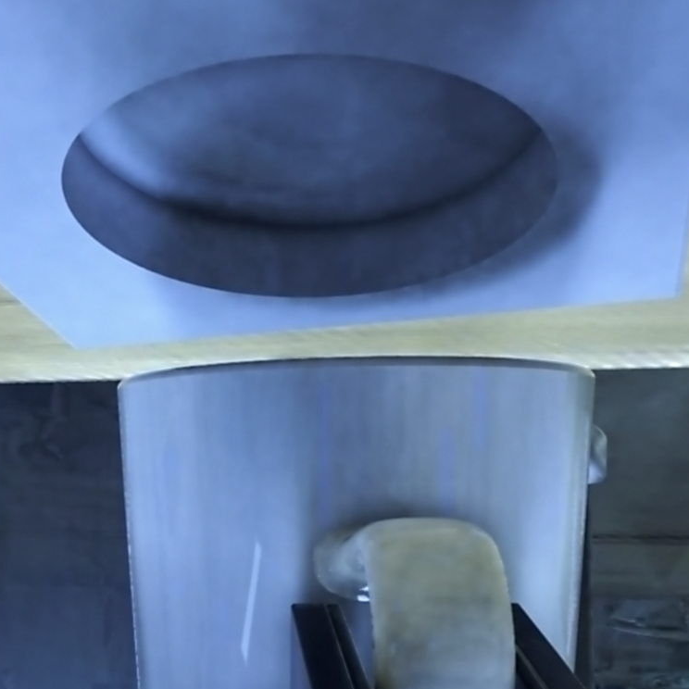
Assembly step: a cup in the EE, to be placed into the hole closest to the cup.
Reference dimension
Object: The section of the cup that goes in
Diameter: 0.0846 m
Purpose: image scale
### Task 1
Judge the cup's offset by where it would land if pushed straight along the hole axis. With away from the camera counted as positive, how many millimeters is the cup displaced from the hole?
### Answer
13.2 mm
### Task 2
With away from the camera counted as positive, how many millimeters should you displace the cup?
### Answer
-13.2 mm
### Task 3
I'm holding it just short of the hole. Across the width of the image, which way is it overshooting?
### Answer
To the right.
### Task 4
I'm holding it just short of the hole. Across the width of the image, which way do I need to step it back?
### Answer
To the left.
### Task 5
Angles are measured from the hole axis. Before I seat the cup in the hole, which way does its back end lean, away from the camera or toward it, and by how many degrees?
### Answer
Away from the camera, by 14 degrees.
